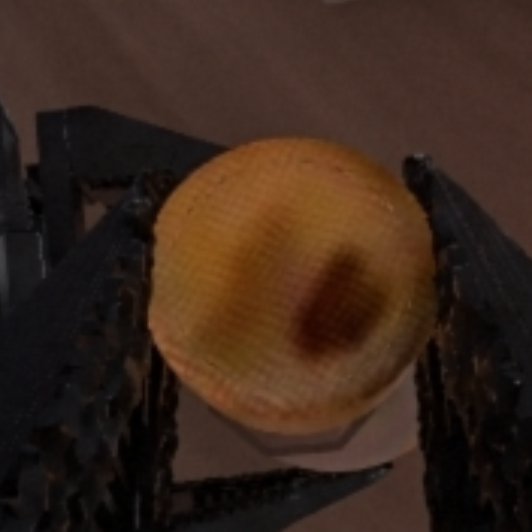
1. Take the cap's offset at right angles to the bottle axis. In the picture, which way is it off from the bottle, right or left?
right
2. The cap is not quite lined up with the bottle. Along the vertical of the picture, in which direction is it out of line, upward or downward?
Upward
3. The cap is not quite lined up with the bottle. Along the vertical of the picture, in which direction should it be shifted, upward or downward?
Downward
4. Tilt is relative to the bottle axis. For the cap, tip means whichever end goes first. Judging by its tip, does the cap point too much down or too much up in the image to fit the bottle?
down
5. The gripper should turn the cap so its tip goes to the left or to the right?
So the tip goes to the right.
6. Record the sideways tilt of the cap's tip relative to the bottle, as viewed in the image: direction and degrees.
Left, 6°
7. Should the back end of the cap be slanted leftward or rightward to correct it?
It should be slanted leftward.
